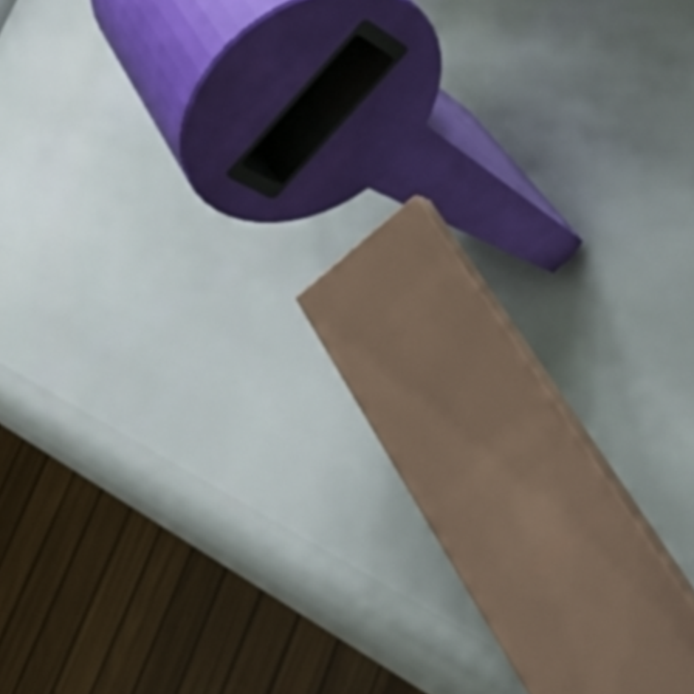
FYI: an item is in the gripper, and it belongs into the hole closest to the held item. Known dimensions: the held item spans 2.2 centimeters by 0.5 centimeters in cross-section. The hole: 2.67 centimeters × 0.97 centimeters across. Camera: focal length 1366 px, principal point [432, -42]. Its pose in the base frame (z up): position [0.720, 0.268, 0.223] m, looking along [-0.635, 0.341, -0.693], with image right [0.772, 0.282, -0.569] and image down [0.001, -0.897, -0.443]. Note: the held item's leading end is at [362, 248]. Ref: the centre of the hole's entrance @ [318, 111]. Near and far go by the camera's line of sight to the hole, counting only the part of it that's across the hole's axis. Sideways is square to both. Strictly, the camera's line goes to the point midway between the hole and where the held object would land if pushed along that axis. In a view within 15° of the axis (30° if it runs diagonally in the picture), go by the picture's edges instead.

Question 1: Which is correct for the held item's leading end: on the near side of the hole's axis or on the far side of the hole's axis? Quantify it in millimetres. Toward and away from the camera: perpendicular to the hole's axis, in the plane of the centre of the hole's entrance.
Near side, 3 mm
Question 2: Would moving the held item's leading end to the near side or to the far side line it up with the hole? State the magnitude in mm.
Far side, 3 mm
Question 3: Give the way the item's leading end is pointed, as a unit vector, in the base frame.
[-0.73, 0.64, 0.26]
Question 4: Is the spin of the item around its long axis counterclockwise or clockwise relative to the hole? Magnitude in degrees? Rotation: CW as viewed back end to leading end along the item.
Clockwise, 2.1 degrees
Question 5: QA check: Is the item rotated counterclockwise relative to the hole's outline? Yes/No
No
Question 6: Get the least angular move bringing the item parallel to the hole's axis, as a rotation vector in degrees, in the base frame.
[-8, -12, 7]
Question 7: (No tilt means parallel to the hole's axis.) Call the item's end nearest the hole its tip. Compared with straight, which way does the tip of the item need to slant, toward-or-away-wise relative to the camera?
Away from the camera
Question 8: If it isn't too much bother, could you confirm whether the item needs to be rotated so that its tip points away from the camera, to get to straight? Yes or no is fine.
Yes
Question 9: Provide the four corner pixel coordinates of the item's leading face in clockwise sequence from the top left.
[293, 298], [415, 193], [430, 200], [311, 301]
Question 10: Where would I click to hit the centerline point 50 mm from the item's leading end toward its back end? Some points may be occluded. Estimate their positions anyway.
[578, 589]
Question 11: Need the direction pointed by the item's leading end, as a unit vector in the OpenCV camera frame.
[-0.53, -0.69, 0.50]
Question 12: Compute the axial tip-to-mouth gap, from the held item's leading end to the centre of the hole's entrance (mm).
29 mm
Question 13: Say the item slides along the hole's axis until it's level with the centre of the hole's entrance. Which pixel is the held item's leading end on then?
[275, 122]
